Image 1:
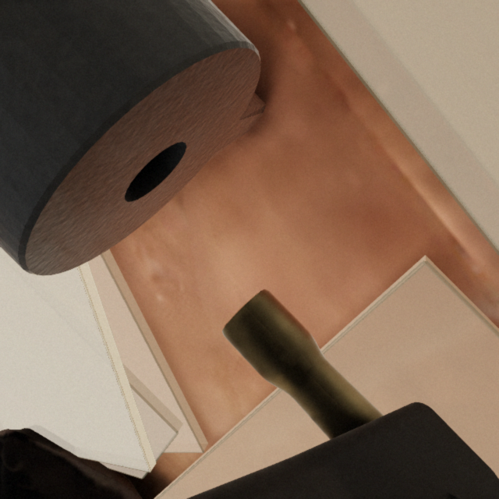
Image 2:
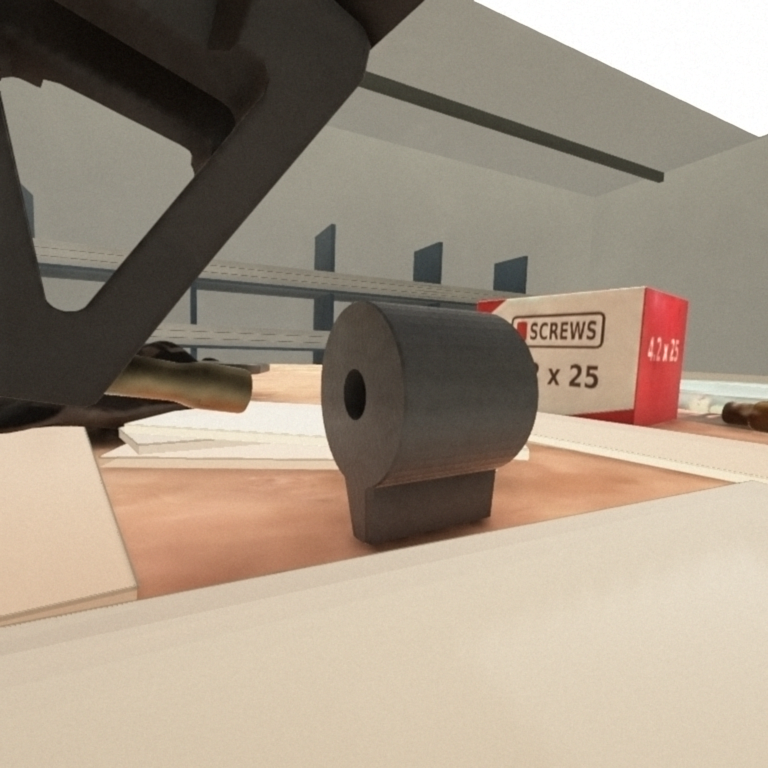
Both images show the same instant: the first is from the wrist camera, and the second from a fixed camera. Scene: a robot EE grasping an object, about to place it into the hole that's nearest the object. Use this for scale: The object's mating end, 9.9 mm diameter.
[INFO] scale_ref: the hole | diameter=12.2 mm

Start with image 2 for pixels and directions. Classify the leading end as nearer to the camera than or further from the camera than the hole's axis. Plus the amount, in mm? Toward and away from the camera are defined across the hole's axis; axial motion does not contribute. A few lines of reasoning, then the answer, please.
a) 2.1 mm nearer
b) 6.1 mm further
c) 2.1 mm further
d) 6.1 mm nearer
Image 2: leading end at (245, 392), hole at (354, 394)
Image 1: leading end at (242, 309), hole at (156, 172)
Let g be the gap along the axis, d the offset away from image 2's camera, and s the offset downward in image 2
s ≈ -1.3 mm
In image 2 it looks 24.2 mm out along the axis: 0.9 g + 0.44 d = 24.2
In image 1 it looks -5.4 mm across the axis (right is positive): -0.75 d + 0.66 s = -5.4
Solving: g = 23.9 mm, d = 6.1 mm
Final answer: b

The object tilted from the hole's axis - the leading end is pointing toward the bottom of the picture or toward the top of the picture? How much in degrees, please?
down, 9 degrees

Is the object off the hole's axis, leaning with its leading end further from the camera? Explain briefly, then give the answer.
If it were straight, the object would be seen about 78° from end-on
It's seen about 70° from end-on
Its back end leans 78 - 70 = 8° nearer to the camera, so its leading end points further from the camera
Final answer: yes

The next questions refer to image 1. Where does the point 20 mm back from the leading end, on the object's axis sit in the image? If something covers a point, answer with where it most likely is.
(336, 406)

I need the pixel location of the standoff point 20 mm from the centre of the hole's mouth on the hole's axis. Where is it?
(250, 268)

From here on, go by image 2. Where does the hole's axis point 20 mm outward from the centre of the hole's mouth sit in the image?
(270, 397)

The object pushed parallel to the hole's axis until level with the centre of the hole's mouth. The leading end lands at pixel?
(343, 389)

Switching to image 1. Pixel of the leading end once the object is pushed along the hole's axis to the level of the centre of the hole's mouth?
(135, 200)

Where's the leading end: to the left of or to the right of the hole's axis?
left

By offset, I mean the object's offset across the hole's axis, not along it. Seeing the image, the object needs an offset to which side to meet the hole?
The right
